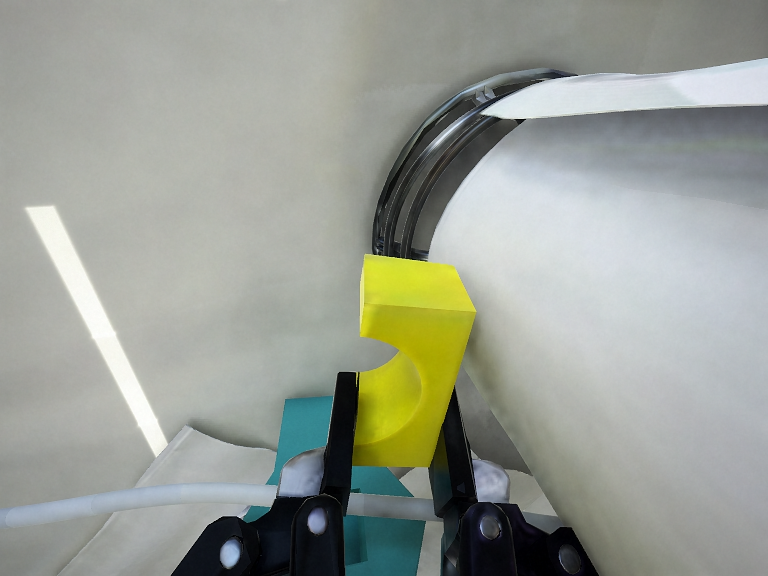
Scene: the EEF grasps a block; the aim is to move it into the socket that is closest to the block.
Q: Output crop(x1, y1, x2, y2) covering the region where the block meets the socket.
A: crop(140, 106, 610, 576)
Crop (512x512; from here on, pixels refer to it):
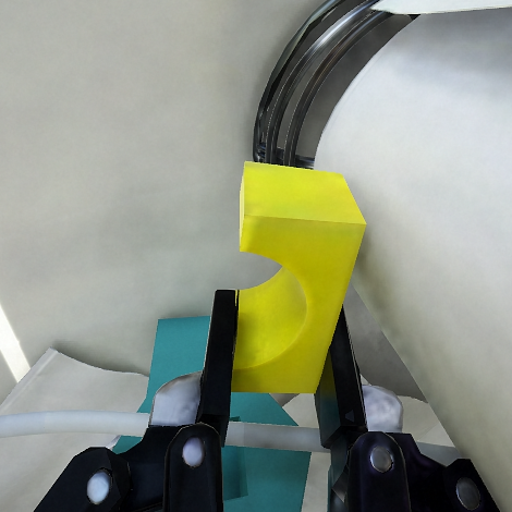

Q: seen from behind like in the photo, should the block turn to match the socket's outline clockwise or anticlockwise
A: anticlockwise

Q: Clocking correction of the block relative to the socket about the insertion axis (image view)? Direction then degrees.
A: CCW 11 deg

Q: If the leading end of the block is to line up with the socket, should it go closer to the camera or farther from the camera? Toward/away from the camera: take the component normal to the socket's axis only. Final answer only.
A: farther

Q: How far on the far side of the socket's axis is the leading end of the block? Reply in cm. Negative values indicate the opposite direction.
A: -0.6

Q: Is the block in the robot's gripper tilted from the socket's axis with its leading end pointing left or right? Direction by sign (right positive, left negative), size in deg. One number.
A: 0

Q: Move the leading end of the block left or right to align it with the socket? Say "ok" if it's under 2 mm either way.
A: left

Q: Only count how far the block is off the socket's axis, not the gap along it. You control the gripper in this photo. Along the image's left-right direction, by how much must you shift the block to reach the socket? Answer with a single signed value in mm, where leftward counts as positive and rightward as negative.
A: +16 mm

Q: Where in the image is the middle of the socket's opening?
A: (211, 458)

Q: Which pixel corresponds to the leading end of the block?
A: (270, 349)

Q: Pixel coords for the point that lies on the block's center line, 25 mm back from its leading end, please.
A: (281, 293)

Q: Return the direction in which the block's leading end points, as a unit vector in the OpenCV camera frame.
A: [-0.14, 0.88, 0.45]

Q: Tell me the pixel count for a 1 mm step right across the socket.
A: 2.2

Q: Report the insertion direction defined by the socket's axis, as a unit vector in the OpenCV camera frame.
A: [-0.14, 0.88, 0.45]

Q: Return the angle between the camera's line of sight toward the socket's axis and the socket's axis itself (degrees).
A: 27

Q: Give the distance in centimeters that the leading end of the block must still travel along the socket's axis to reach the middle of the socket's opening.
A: 8.2 cm

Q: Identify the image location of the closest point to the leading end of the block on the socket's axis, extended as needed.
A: (228, 328)

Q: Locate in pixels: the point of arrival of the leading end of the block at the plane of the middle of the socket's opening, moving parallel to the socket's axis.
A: (243, 478)

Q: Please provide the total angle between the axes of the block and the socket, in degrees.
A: 0
